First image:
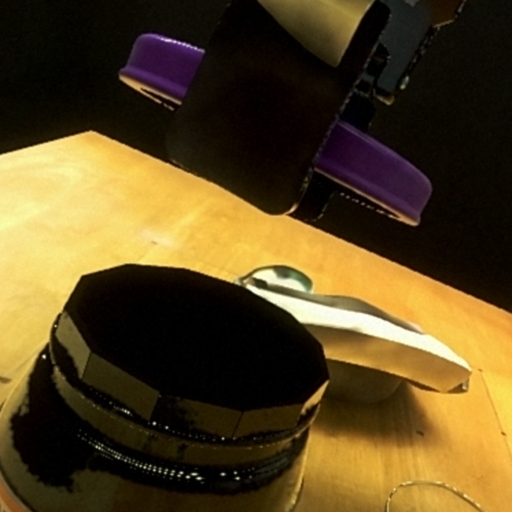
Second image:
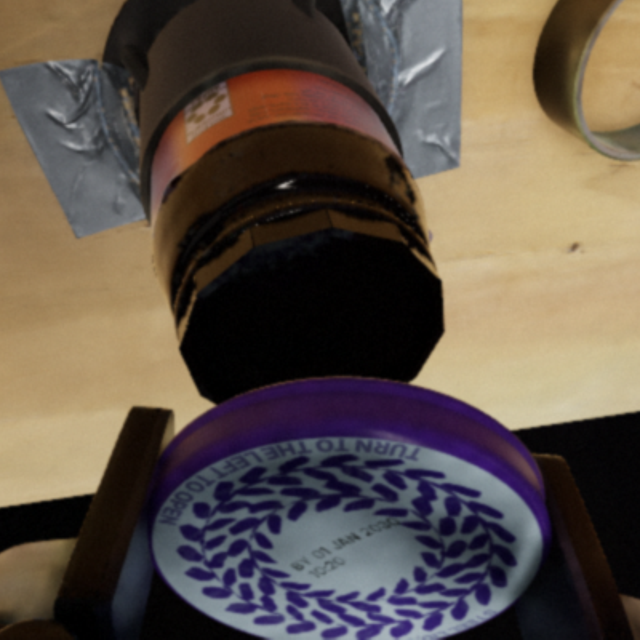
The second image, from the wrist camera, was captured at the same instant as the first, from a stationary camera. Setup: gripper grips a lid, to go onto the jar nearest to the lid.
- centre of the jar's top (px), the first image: (210, 327)
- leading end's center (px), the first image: (278, 158)
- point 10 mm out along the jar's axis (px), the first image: (224, 291)
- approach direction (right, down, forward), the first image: [-0.43, 0.85, 0.31]
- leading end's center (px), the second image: (347, 511)
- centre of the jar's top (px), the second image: (317, 340)
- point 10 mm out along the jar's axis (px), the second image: (326, 373)
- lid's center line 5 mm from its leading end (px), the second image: (346, 537)
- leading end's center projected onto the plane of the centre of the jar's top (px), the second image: (305, 342)
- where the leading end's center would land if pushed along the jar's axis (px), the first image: (212, 322)

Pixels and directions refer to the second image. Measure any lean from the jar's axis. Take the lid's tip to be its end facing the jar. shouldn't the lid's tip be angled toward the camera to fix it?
yes

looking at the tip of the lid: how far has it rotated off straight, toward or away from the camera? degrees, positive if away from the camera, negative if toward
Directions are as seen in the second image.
+5°

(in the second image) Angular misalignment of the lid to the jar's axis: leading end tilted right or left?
right

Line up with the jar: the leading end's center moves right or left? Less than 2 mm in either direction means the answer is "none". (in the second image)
right

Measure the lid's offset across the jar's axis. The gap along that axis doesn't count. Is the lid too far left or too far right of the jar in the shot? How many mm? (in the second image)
Left, 2.7 mm

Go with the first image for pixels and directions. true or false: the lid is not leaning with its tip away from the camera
true

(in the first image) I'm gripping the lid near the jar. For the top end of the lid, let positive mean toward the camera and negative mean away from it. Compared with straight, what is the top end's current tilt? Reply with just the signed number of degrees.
-13

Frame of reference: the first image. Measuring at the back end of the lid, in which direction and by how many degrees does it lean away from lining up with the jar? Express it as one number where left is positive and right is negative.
-3°
